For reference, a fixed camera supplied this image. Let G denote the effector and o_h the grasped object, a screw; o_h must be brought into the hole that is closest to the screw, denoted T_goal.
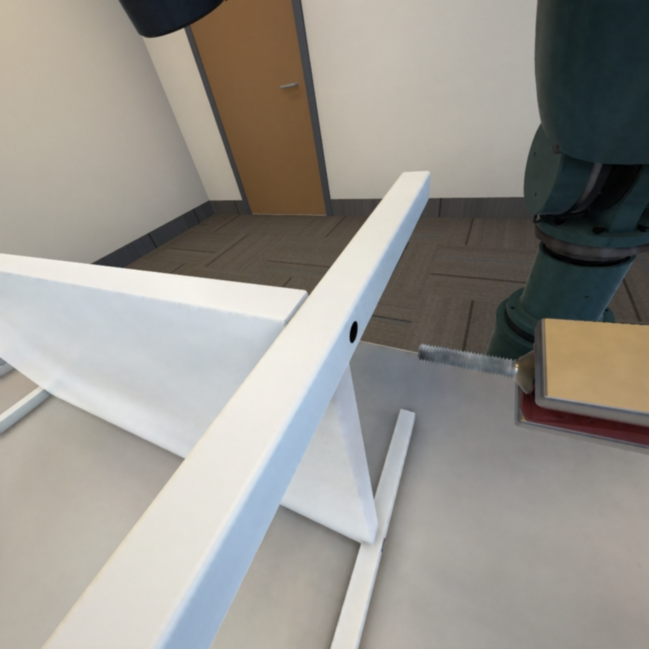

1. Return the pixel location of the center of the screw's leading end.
(419, 351)
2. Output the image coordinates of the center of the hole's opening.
(353, 332)
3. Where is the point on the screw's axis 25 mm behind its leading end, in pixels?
(528, 371)
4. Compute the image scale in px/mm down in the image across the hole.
3.6
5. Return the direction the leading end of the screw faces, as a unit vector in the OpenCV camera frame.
[-0.89, -0.15, 0.42]
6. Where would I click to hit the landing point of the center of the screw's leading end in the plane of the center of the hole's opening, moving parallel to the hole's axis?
(357, 340)
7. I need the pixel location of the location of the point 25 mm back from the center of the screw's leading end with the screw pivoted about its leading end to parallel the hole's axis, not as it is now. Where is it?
(528, 371)
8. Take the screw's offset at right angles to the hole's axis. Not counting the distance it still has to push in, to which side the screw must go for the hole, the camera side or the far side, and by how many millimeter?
To the camera side, 4.7 mm.
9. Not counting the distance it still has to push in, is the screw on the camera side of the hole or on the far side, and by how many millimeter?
On the far side, 4.7 mm.
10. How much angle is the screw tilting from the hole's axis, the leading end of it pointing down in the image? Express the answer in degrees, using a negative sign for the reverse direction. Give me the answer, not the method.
0
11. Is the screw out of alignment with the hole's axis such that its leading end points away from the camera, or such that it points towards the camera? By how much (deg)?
away, 1 degree
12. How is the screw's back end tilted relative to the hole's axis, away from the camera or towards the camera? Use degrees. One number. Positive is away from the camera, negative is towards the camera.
-1
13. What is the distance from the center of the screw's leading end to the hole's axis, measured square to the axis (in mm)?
5.2 mm
